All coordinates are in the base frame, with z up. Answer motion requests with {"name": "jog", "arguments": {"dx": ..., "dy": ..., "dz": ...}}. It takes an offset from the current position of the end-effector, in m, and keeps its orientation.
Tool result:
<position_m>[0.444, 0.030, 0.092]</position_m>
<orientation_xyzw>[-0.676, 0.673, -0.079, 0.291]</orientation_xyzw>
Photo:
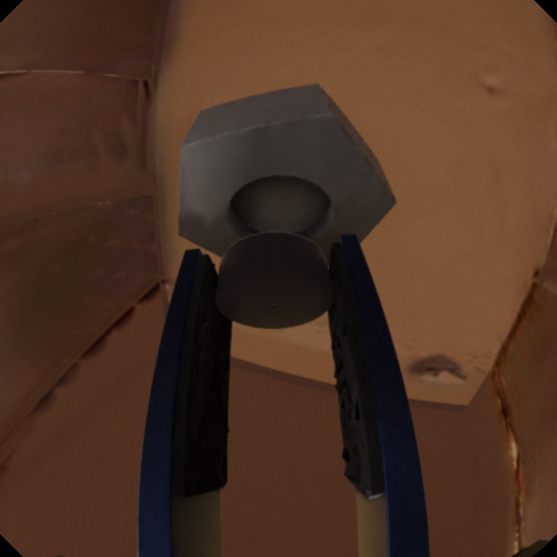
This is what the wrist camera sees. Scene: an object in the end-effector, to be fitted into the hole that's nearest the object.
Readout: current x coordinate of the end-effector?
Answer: 0.444
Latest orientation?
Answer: [-0.676, 0.673, -0.079, 0.291]
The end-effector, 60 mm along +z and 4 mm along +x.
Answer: {"name": "jog", "arguments": {"dx": 0.004, "dy": 0.000, "dz": 0.060}}
